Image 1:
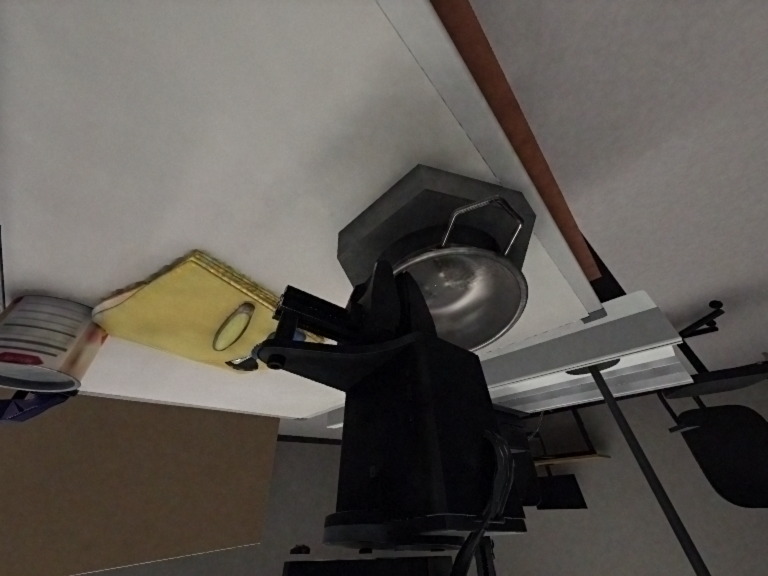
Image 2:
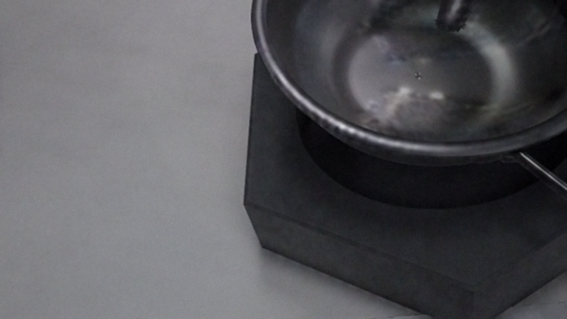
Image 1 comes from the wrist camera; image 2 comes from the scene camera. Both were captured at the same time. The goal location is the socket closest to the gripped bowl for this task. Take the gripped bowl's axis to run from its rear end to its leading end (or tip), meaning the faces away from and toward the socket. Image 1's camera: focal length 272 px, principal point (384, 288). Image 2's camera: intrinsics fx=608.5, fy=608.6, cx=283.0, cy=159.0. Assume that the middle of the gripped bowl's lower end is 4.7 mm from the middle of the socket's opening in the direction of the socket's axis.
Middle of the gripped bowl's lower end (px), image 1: (435, 284)
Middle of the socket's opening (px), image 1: (435, 274)
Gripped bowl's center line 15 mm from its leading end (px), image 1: (440, 299)
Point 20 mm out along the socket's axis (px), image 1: (441, 297)
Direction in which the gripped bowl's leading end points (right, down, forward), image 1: [-0.05, -0.67, 0.74]
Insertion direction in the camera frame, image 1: [-0.06, -0.80, 0.60]
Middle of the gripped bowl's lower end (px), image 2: (418, 77)
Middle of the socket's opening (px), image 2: (432, 94)
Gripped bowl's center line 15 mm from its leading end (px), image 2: (424, 42)
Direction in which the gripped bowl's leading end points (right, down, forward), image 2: [0.06, 0.56, 0.83]
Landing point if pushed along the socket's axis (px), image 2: (419, 88)
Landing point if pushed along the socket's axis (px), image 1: (434, 278)
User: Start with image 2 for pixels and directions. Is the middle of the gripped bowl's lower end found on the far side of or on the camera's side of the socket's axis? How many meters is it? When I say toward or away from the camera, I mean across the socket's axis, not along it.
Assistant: 0.0032 m to the far side
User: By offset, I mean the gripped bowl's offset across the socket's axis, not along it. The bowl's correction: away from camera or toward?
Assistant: Toward the camera.
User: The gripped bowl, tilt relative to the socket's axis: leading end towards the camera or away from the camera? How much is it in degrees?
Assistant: 6 degrees away
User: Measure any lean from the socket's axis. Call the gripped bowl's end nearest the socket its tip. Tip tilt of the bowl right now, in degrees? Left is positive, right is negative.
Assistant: +9°
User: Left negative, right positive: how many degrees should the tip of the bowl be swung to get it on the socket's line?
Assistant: 9°
